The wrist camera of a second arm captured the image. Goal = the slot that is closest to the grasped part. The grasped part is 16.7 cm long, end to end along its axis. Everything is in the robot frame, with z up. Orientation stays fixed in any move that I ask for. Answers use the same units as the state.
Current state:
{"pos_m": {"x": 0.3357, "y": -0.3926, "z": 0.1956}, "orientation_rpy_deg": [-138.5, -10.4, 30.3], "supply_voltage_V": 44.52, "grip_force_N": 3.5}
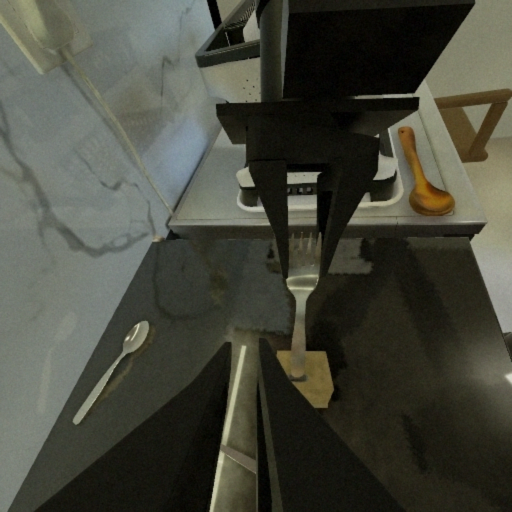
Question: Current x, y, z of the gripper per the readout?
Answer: {"x": 0.3357, "y": -0.3926, "z": 0.1956}
